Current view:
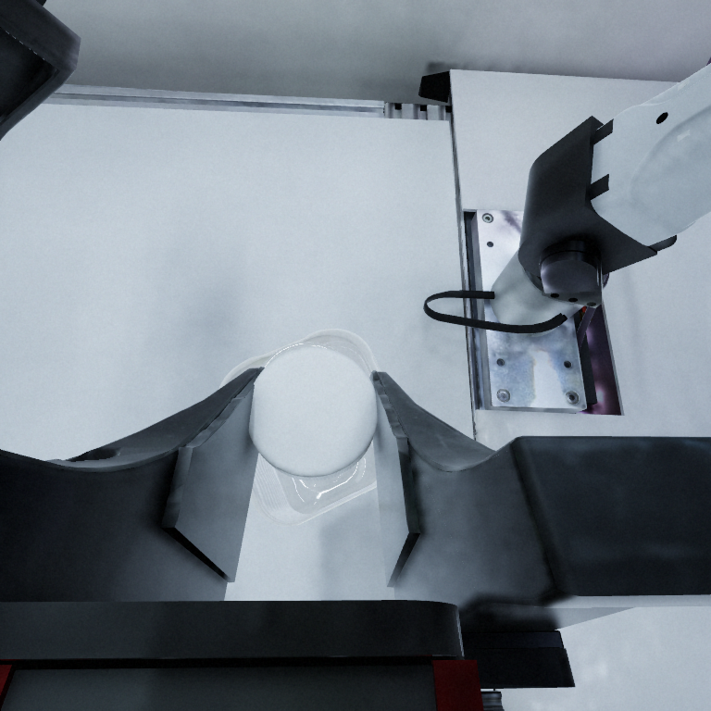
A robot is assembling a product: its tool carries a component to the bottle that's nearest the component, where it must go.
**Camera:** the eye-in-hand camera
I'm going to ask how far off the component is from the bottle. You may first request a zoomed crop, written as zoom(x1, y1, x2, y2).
zoom(160, 270, 450, 560)
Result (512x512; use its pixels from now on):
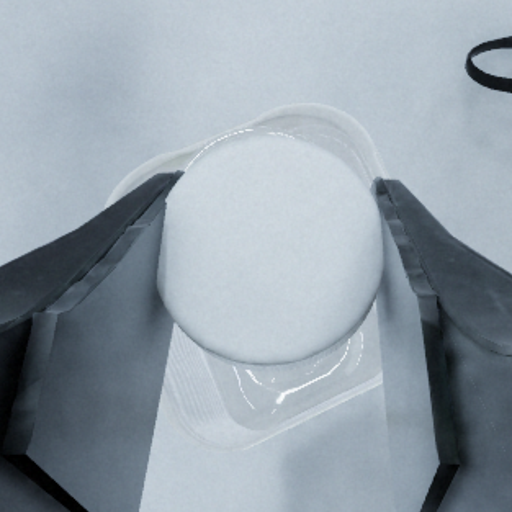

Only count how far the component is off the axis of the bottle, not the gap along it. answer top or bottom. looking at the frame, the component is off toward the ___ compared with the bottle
bottom

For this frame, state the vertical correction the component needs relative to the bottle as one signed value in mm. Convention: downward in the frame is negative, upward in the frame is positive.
+10.6 mm

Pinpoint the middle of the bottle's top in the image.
(258, 210)

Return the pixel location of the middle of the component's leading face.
(273, 259)

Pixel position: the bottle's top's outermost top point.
(261, 124)

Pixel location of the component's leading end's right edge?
(381, 259)

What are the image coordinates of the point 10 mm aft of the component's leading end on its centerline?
(270, 246)

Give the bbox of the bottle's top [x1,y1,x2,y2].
[166, 125, 349, 303]

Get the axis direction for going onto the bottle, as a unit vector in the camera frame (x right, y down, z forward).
[-0.05, 0.32, 0.95]

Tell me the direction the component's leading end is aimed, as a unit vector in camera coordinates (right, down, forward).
[-0.04, 0.34, 0.94]

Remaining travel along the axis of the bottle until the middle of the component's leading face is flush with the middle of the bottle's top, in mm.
Can't tell exactly when looking along the axis: probably 1 to 17 mm. A side view would settle it.

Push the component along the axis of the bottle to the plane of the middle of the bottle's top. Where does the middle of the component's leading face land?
(274, 265)

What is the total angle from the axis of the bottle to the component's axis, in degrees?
1
